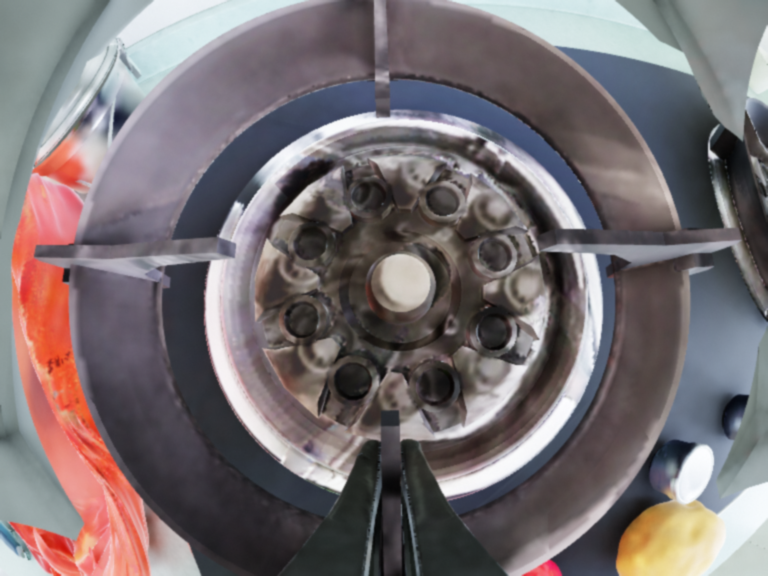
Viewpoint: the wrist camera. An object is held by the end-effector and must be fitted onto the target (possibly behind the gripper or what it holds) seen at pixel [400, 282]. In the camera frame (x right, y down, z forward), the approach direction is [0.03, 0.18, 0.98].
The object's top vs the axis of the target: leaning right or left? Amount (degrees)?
1 deg right

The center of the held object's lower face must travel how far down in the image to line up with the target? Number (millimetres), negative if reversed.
0.0

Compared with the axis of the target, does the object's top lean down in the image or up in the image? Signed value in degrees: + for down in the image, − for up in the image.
0
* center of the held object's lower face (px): (387, 277)
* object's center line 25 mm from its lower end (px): (387, 260)
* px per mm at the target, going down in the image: 2.2
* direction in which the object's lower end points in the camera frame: [0.02, 0.19, 0.98]

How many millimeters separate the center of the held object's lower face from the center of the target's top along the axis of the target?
Hard to tell when looking along the axis: about 0 to 15 mm. A side view would settle it.
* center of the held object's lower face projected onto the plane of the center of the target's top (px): (388, 282)
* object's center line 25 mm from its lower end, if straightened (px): (385, 260)
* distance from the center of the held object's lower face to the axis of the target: 5.4 mm
